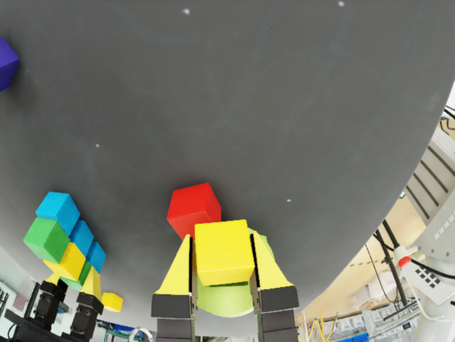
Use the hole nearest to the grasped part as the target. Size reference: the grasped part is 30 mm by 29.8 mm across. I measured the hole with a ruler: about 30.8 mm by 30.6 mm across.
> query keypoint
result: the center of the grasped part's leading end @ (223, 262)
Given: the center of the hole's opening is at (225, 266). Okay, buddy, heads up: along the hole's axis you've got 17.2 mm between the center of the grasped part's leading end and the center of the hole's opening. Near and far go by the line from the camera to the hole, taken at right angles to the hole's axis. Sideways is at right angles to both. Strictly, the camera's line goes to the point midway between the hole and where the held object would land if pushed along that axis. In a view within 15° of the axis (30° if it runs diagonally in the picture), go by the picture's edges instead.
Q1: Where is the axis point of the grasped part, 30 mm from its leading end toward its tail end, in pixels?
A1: (223, 244)
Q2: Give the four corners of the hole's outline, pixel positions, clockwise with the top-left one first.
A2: (205, 248), (245, 246), (248, 285), (204, 287)
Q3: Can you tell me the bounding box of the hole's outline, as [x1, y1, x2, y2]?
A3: [204, 246, 248, 287]
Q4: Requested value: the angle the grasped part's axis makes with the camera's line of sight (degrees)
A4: 19°
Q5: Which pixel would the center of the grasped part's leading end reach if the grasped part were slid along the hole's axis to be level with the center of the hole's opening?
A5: (226, 269)
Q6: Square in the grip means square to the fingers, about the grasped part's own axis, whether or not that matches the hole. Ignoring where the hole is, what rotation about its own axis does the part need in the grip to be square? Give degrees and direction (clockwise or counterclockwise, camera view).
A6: 6° clockwise
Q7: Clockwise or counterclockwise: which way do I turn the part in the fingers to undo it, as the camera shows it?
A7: clockwise
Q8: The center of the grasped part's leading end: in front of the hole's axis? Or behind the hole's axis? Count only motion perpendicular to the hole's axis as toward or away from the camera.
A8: in front
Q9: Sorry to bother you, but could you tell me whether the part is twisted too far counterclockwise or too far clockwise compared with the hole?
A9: Counterclockwise
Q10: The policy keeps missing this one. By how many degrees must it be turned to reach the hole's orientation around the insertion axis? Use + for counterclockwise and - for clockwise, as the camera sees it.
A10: -6°
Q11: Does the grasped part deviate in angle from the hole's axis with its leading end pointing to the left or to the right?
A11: left
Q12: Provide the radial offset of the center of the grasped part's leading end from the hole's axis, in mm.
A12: 2 mm
